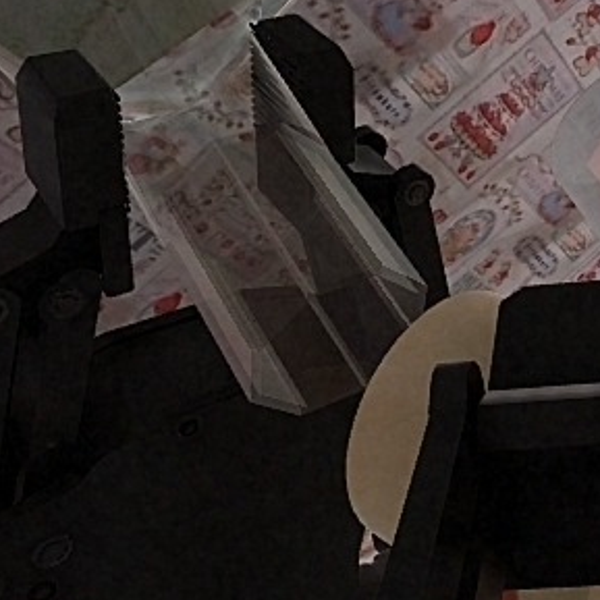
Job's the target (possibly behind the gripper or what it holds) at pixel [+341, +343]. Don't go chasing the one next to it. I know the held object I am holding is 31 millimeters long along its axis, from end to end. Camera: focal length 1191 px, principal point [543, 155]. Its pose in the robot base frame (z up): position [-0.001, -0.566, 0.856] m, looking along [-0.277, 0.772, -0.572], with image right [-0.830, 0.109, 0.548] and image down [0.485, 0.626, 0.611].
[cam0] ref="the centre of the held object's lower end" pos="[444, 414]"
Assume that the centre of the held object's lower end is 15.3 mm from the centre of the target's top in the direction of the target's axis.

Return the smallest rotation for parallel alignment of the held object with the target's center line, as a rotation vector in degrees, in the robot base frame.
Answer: [-12, 21, 0]
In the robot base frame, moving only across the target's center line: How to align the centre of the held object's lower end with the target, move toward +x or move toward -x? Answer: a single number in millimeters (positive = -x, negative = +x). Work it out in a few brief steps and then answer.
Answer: Move to the right ≈ -5.4 mm, along [-1.00, -0.09, 0.00]
Move away from the viewer ≈ -1.2 mm, along [-0.09, 1.00, 0.00]
x: -5.4 × -1.0 + -1.2 × -0.09 = 5.5 mm
Final answer: -5.5
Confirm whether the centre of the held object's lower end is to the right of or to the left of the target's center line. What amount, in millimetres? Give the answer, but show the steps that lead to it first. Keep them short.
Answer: Leading end at [444, 414], target at [341, 343]
Gap along the axis ≈ 15.3 mm
Pushed straight on, it lands at [382, 322]
Its miss has a component of 45.6 px to the right
Scale that way ≈ 8.45 px/mm
Offset = 45.6 / 8.45 = 5.4 mm
Final answer: 5.4 mm right
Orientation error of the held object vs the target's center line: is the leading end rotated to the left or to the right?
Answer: Left
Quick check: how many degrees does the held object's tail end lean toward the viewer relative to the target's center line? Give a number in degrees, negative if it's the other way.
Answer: 10
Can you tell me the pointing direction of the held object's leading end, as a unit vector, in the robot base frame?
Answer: [0.35, 0.20, -0.92]
